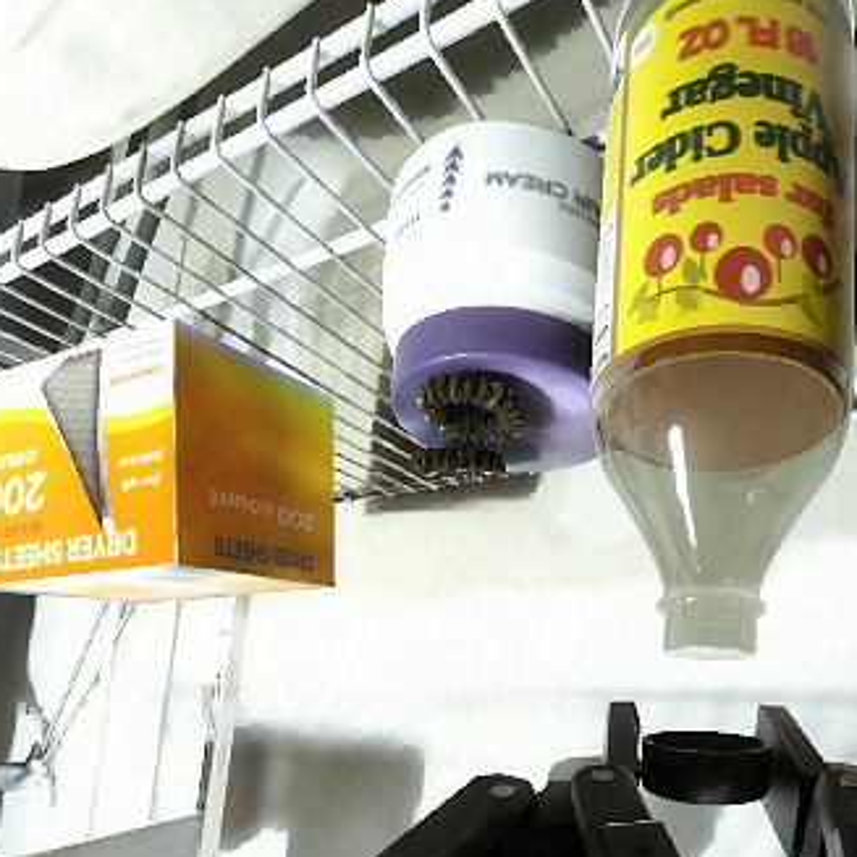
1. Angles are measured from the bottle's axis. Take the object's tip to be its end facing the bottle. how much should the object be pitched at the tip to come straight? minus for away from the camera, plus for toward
-10°
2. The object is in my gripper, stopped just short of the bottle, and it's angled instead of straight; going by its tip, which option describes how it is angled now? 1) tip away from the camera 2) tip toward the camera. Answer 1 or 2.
2
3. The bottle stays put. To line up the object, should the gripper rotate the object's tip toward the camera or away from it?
Rotate the tip 10° away from the camera.
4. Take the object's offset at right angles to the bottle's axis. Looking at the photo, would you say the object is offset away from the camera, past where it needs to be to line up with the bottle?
No
